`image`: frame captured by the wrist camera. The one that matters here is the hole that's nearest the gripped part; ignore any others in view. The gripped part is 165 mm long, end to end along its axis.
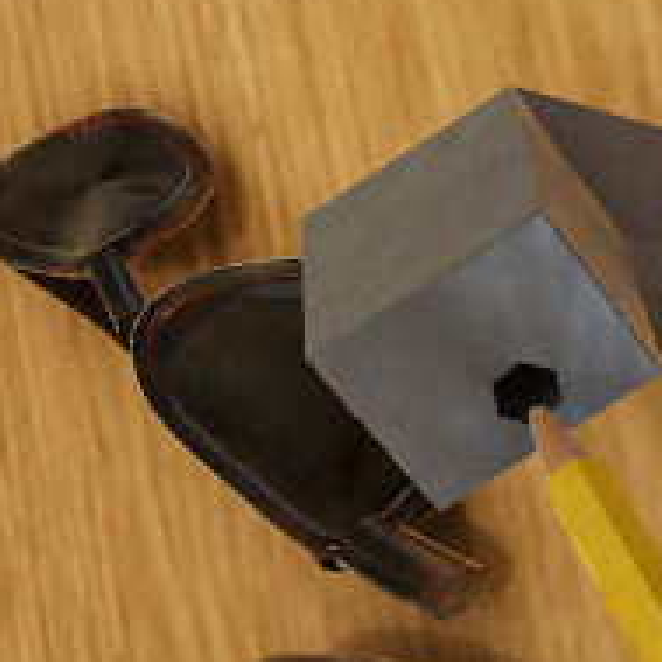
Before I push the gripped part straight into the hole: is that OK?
Not yet. Swing the gripped part's rear end 12° left and 10° towards the camera, pivoting on its leading end. Then push it straight in.
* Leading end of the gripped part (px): (531, 403)
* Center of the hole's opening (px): (527, 393)
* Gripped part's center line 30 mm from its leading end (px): (631, 575)
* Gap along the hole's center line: 2.2 mm
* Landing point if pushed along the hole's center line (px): (529, 393)
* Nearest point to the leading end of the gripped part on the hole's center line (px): (529, 403)
